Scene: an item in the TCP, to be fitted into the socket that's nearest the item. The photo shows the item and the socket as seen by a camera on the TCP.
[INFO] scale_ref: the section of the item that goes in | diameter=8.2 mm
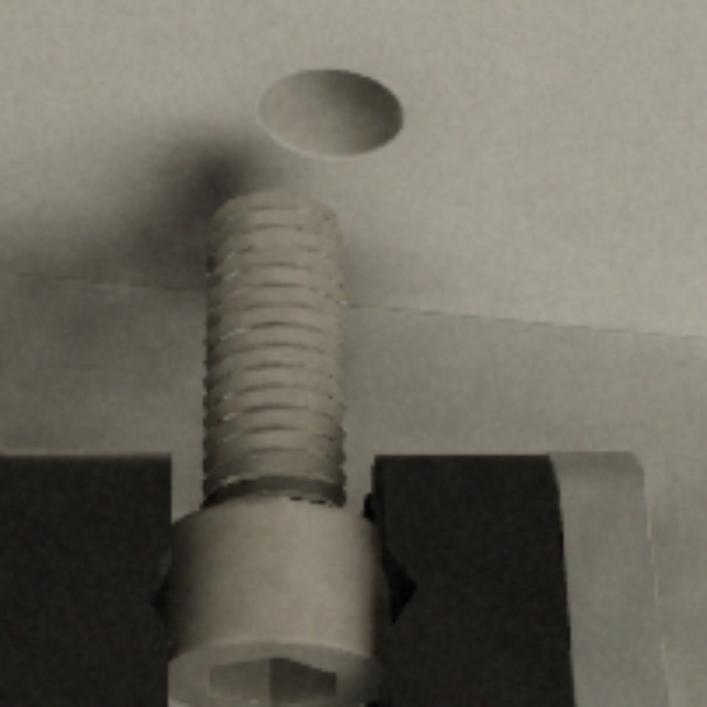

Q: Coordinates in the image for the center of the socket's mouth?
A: (330, 116)
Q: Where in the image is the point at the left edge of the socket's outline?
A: (259, 110)
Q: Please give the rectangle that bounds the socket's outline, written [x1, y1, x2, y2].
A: [260, 72, 401, 157]
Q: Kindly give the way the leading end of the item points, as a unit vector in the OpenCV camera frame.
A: [0.01, -0.81, 0.59]
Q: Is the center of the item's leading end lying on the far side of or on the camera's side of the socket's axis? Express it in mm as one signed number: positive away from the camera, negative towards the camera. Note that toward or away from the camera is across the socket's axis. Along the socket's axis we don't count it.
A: 0
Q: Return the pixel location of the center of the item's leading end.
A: (274, 224)
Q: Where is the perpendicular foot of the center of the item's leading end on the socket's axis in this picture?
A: (322, 226)
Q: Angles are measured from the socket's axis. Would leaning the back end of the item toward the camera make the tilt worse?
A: No
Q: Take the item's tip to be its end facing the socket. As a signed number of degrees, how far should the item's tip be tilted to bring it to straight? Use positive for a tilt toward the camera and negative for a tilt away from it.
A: -5°
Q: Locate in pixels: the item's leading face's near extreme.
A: (277, 190)
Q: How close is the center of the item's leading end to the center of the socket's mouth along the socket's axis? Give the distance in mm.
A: 8 mm
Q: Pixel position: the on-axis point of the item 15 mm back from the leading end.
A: (274, 453)
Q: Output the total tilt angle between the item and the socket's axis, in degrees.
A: 6
